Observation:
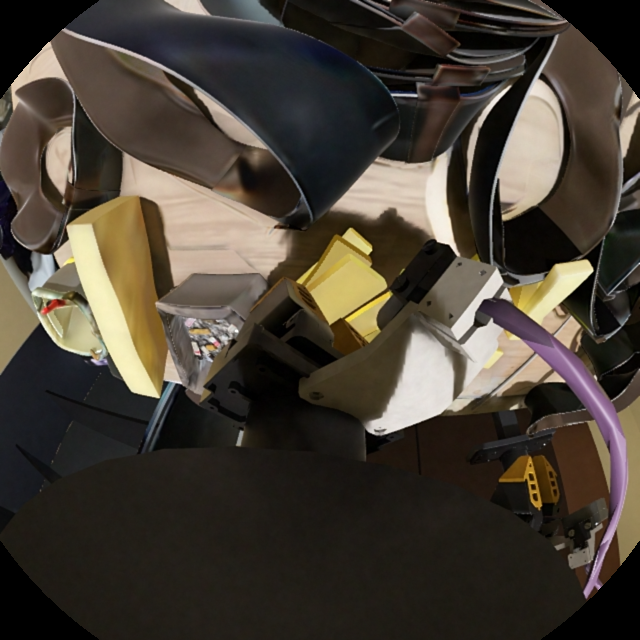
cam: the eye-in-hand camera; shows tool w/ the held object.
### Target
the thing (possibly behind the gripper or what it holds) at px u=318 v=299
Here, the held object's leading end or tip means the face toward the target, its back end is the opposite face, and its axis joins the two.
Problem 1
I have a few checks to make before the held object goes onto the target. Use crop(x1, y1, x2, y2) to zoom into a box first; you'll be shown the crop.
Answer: crop(220, 190, 390, 360)
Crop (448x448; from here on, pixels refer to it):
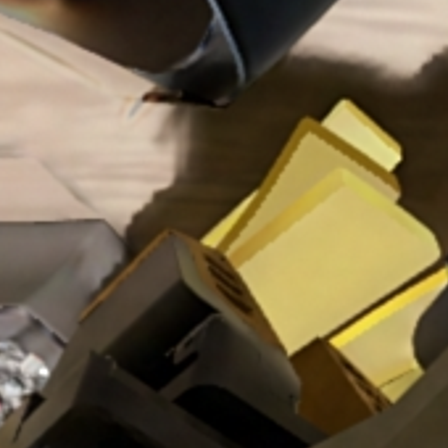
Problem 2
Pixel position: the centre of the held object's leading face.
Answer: [257, 298]
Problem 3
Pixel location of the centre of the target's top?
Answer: [258, 288]
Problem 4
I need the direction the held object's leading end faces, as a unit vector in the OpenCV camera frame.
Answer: [0.11, -0.67, 0.74]
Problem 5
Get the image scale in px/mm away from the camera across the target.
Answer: 2.8
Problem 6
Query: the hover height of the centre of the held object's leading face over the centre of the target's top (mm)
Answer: 8.4
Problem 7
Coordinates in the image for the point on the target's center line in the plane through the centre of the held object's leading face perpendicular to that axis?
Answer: [255, 305]
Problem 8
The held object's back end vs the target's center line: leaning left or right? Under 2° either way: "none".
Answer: none
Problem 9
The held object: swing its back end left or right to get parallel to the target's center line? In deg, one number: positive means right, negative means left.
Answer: 0
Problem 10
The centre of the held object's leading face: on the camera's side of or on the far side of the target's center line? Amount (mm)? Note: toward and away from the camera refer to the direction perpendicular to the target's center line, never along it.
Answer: 2.8 mm to the camera's side
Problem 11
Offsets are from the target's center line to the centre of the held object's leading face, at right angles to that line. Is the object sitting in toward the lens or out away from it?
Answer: in
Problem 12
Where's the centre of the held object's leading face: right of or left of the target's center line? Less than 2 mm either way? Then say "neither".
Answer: neither
